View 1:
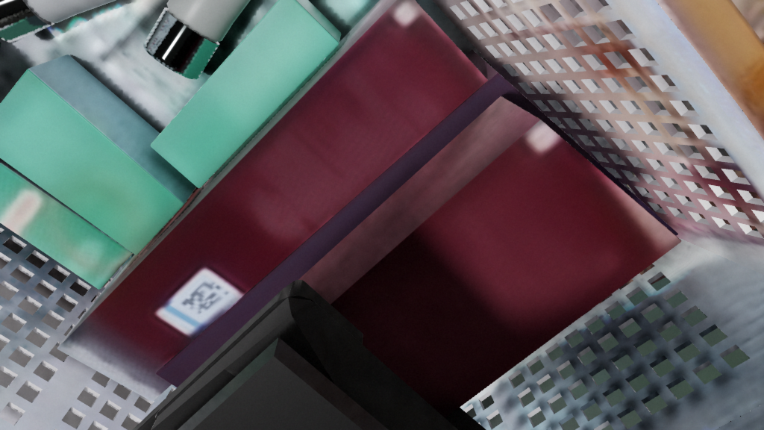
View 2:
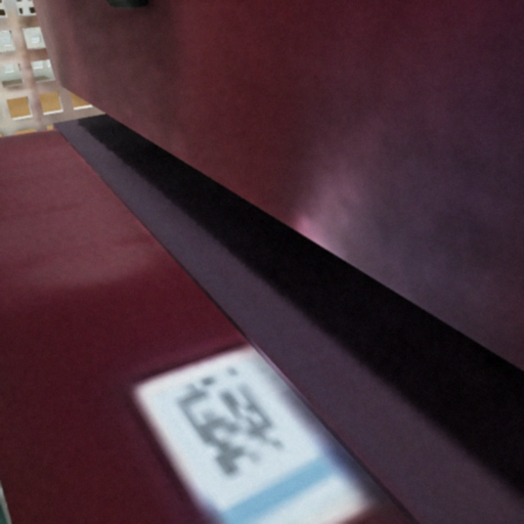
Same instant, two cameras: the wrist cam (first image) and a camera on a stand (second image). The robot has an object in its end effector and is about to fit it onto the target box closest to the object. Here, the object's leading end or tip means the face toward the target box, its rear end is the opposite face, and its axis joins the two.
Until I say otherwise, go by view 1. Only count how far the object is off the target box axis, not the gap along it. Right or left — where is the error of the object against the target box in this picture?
Left

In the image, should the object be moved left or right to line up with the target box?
Right

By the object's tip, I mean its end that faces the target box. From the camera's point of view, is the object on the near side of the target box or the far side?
The far side.

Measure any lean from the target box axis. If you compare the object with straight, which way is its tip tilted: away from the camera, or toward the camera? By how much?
Away from the camera, 7 degrees

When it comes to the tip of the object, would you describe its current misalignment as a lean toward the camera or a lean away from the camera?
Away

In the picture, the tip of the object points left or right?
right
